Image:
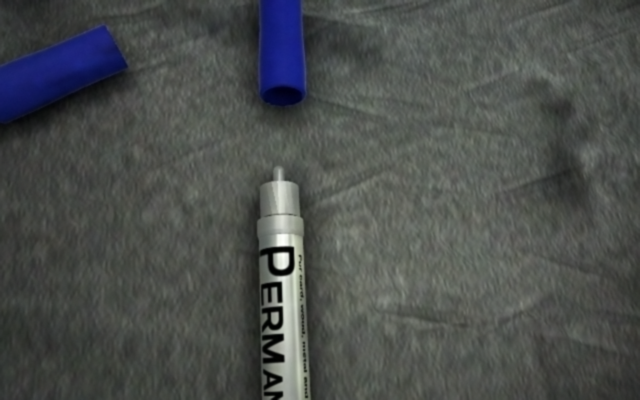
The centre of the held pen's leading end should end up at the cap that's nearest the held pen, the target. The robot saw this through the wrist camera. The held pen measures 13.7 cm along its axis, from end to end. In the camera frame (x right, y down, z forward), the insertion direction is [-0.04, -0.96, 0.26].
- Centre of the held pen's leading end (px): [278, 166]
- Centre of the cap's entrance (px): [282, 96]
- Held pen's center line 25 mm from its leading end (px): [281, 238]
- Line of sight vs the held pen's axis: 67°
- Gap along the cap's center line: 26 mm
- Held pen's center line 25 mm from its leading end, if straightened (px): [279, 238]
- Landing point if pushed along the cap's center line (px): [277, 96]
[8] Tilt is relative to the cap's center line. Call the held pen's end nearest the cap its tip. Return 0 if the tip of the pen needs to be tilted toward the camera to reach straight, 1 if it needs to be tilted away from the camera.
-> 0
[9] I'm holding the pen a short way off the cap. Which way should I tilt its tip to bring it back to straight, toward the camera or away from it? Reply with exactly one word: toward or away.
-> toward
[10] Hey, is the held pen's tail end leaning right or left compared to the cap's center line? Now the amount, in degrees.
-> 1° right
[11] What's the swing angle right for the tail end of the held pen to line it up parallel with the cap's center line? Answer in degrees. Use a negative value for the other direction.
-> -1
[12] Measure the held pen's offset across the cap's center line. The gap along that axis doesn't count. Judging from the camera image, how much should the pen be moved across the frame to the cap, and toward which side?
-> 2 mm toward the right
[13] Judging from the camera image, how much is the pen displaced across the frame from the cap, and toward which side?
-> 2 mm toward the left
